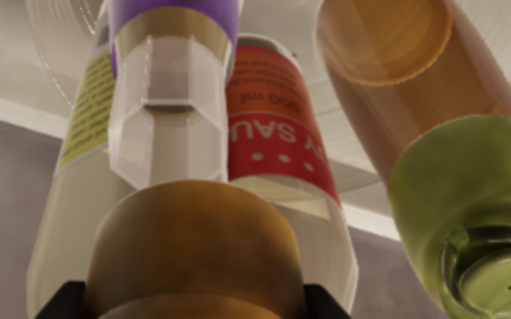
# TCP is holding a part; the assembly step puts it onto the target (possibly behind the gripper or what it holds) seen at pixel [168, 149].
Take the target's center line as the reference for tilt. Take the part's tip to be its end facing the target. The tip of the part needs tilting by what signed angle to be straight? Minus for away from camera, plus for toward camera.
-5°

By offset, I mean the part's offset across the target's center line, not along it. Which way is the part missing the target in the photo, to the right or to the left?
It's missing it to the right.

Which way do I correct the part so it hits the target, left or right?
left

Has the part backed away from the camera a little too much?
No

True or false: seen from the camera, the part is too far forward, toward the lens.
True

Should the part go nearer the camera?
No
